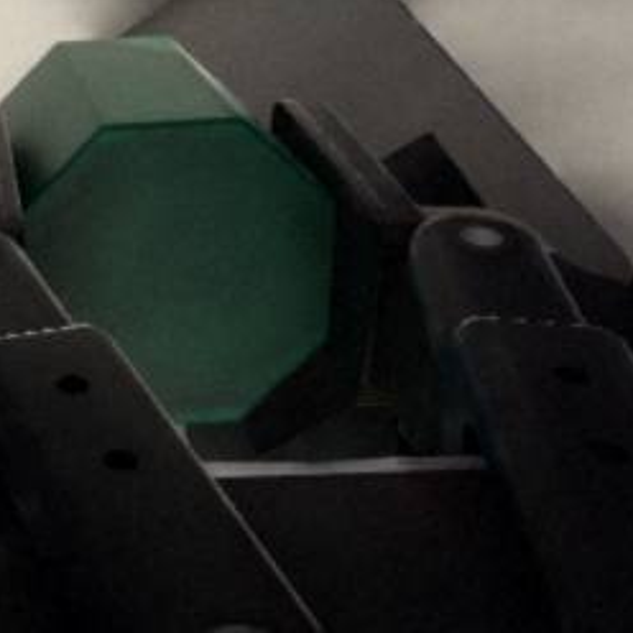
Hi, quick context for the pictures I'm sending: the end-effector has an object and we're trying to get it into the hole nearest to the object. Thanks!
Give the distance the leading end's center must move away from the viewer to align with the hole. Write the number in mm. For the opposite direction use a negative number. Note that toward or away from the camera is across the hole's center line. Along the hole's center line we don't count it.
3.7
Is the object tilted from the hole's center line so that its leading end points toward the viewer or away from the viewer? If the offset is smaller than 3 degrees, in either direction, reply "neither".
toward
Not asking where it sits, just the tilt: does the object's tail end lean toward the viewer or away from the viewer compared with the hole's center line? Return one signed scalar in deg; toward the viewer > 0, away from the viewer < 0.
-5.4
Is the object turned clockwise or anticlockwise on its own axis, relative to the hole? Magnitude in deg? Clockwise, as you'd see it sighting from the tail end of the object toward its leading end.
anticlockwise, 8.3 degrees
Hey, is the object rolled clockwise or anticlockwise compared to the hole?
anticlockwise
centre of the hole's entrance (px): (351, 280)
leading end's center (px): (243, 302)
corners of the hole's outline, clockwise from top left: (197, 269), (430, 129), (556, 295), (256, 458)
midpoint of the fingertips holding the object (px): (131, 168)
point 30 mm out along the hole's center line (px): (225, 119)
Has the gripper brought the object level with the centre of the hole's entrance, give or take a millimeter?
no
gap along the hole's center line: 9.4 mm
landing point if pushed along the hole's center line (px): (283, 351)
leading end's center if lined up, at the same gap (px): (313, 231)
